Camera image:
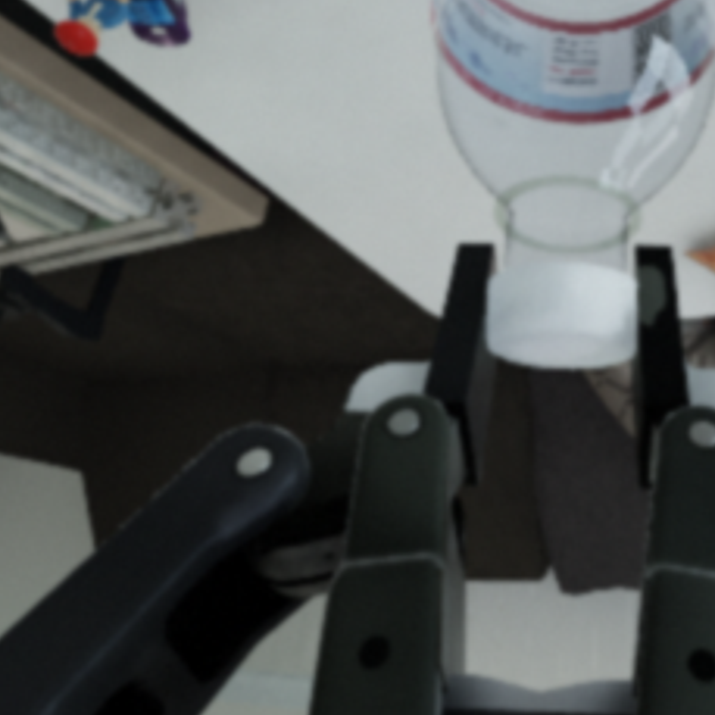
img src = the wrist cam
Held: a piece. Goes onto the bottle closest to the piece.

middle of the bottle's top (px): [564, 267]
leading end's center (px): [564, 289]
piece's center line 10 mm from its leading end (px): [562, 343]
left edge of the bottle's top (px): [502, 264]
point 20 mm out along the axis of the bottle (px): [559, 374]
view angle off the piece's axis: 71°
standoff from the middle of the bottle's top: 3 mm
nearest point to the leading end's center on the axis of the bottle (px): [564, 284]
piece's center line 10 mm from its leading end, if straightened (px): [561, 341]
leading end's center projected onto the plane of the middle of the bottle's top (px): [565, 273]
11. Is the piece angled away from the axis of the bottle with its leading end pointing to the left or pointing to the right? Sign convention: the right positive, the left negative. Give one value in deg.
-1
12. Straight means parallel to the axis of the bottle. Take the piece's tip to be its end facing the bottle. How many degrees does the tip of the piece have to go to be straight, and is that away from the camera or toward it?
5°, away from the camera
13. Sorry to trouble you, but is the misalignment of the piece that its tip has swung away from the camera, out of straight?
No
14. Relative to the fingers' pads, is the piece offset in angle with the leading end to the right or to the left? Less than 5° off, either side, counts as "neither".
neither
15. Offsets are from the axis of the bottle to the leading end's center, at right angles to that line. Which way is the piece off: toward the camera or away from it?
Away from the camera, 2 mm.
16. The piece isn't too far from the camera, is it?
Yes, it is.
